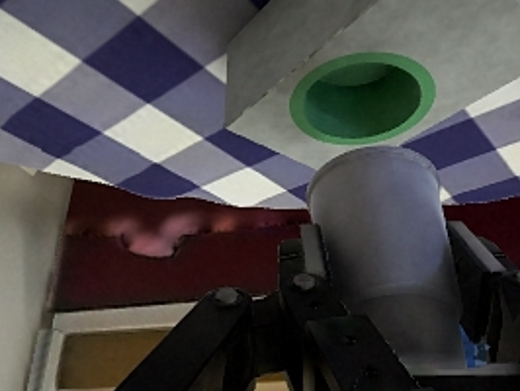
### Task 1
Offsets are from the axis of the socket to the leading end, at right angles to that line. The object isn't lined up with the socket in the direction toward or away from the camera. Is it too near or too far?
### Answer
Too near

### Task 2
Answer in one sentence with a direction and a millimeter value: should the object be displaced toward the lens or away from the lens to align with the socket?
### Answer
It should be displaced 6 mm away from the lens.

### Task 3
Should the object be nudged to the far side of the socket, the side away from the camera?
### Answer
Yes

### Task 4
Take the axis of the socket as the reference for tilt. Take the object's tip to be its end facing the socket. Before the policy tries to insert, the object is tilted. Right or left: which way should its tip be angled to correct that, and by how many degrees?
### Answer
Right, 2 degrees

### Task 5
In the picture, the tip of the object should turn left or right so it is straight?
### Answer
right

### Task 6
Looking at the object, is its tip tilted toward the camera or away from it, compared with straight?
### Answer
away

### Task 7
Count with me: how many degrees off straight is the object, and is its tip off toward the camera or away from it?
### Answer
12 degrees, away from the camera.
